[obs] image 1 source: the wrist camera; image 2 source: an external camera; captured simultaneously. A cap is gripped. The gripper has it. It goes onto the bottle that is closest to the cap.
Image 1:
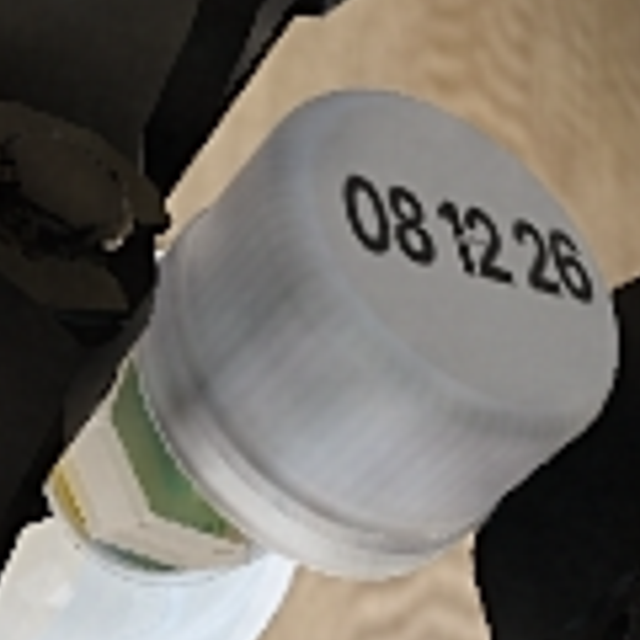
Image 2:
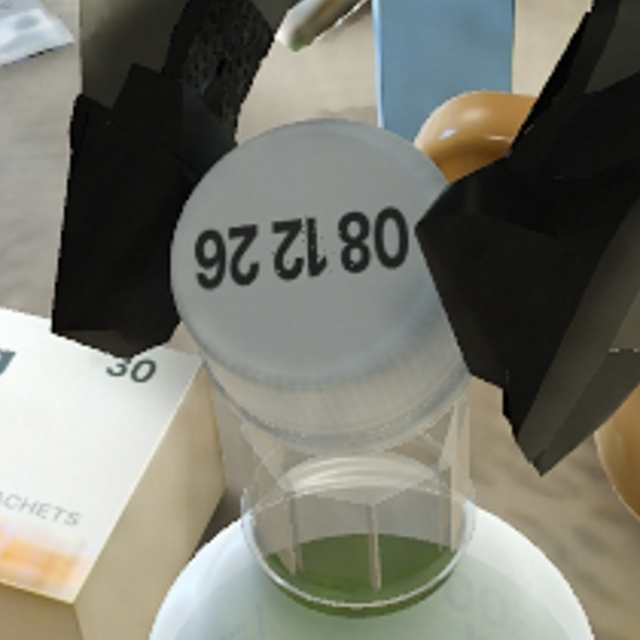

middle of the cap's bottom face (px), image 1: (311, 389)
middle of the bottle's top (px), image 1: (238, 408)
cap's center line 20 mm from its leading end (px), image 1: (453, 245)
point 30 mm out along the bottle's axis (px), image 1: (394, 348)
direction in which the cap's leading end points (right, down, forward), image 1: [-0.53, 0.65, 0.55]
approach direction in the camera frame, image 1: [-0.46, 0.35, 0.82]
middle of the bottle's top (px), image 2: (353, 415)
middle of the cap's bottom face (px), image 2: (345, 320)
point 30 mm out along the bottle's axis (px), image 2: (341, 229)
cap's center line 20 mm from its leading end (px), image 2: (313, 251)
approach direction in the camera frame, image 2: [0.12, 0.70, 0.71]
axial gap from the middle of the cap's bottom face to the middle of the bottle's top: 15 mm
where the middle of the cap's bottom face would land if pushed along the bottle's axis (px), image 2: (351, 411)
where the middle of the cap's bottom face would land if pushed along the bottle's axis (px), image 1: (240, 415)
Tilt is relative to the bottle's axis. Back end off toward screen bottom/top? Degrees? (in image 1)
Toward screen top, 17°
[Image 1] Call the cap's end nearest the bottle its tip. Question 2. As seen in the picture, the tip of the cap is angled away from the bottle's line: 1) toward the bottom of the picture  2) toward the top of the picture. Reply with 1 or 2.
1
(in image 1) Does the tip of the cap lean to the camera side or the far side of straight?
It leans to the camera side, by 16°.
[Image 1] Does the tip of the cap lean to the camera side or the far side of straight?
It leans to the camera side, by 16°.
